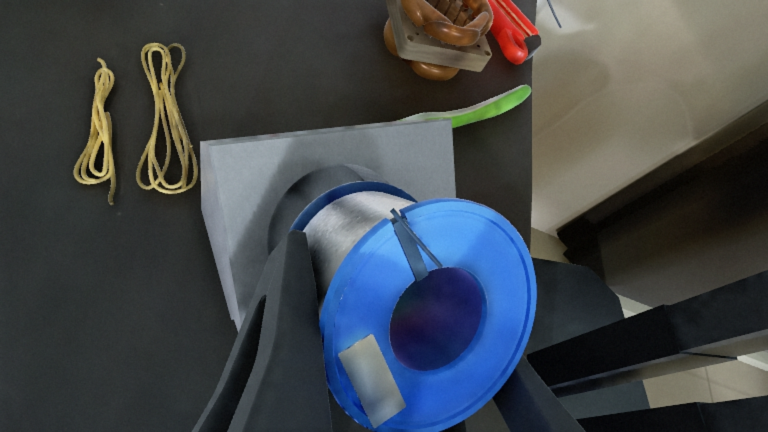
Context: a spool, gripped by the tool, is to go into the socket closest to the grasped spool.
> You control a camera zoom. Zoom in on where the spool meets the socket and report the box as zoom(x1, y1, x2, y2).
zoom(130, 20, 510, 400)
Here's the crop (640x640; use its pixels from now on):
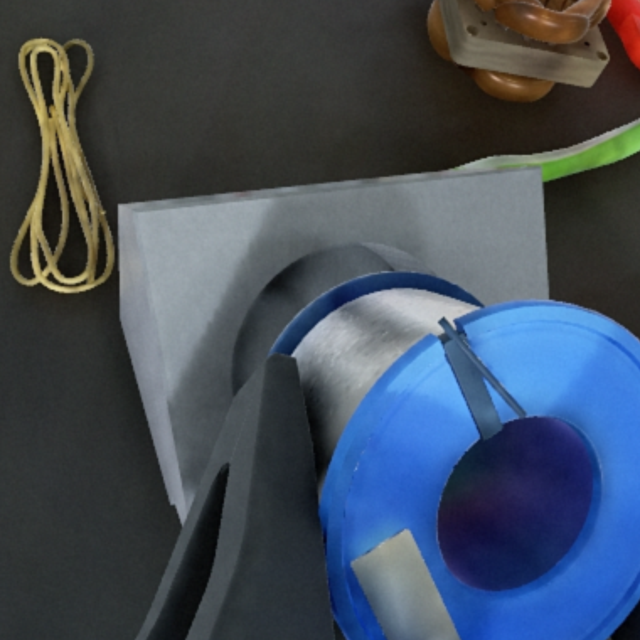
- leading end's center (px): (391, 411)
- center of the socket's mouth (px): (358, 367)
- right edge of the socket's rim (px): (467, 355)
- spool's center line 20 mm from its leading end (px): (444, 450)
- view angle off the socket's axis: 23.7 deg
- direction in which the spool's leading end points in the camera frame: [-0.42, -0.18, 0.89]
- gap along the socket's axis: 2.40 cm
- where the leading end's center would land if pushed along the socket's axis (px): (345, 378)
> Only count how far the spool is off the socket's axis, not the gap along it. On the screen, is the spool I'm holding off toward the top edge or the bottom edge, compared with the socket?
bottom
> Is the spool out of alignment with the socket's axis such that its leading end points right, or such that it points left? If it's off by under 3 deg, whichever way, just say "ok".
ok
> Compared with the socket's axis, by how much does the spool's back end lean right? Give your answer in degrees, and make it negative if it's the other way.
-0.4
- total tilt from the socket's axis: 0.8 deg
